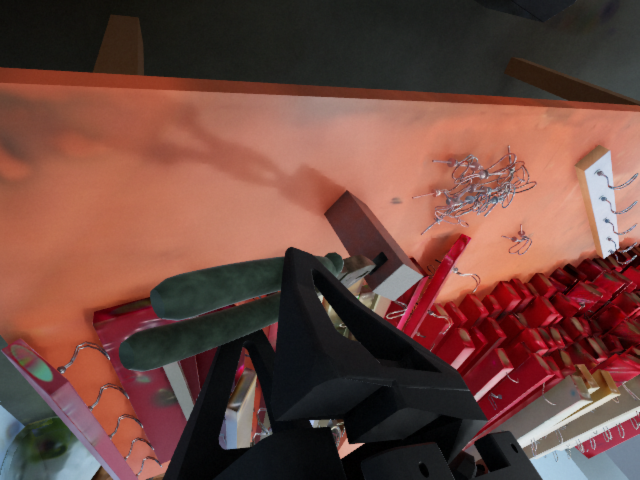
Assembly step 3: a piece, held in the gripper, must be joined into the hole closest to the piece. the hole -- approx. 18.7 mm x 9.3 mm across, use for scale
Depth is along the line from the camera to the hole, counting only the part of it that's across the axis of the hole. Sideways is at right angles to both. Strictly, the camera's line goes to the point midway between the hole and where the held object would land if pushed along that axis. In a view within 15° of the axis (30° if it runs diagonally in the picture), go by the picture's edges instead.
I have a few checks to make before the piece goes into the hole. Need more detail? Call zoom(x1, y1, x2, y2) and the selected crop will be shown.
zoom(310, 200, 410, 300)
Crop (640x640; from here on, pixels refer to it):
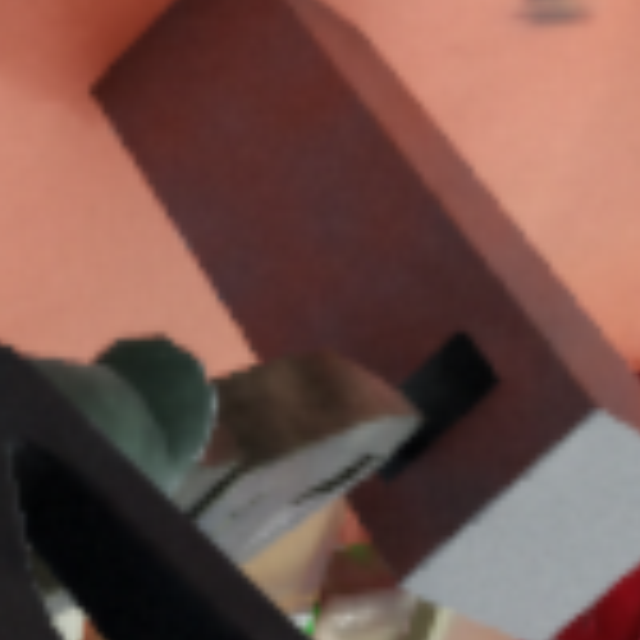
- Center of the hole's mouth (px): (424, 406)
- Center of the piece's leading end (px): (391, 429)
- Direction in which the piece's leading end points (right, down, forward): [0.55, -0.05, 0.83]
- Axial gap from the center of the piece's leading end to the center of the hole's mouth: 3.9 mm
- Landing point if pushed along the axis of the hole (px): (409, 438)
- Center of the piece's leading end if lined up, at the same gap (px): (406, 396)
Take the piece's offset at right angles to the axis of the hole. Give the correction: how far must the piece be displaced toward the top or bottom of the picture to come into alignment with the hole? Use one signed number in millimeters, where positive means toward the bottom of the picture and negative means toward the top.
-4.2 mm
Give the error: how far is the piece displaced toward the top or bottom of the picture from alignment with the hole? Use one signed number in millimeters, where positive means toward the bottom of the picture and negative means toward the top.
+4.2 mm
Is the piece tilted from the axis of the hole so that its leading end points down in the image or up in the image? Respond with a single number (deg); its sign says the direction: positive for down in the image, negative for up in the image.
-17
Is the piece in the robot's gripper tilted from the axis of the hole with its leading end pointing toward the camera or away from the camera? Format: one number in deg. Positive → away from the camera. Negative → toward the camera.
+17
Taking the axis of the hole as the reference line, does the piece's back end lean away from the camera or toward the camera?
Toward
